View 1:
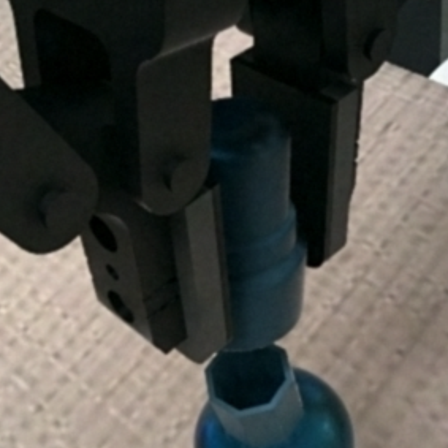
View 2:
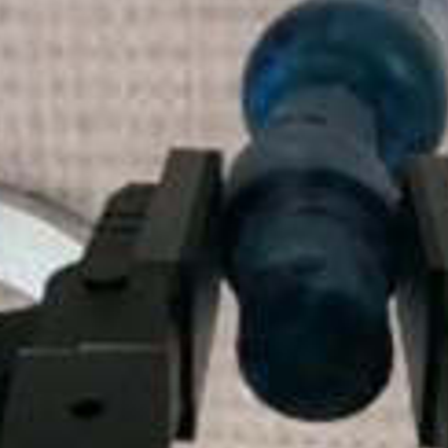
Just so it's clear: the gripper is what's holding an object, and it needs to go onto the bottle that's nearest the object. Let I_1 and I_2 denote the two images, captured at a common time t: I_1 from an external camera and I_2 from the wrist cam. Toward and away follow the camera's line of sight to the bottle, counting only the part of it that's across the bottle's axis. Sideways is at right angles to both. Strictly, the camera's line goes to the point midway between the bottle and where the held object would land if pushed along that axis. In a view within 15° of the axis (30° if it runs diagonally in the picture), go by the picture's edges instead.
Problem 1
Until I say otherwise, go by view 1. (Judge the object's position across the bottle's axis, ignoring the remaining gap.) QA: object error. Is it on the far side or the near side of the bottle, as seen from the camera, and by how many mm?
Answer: Far side, 5.1 mm
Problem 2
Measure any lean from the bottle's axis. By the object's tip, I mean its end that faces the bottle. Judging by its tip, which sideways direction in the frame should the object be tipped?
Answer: Right
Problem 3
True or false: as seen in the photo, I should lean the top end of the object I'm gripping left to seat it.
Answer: True
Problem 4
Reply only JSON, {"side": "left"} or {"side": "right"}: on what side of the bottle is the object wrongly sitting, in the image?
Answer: {"side": "right"}
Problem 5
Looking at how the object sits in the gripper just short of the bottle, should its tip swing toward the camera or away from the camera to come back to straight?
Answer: Its tip should swing 7° away from the camera.
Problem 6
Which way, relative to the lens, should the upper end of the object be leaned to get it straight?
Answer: Toward the lens
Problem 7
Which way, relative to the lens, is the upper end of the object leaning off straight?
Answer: Away from the lens
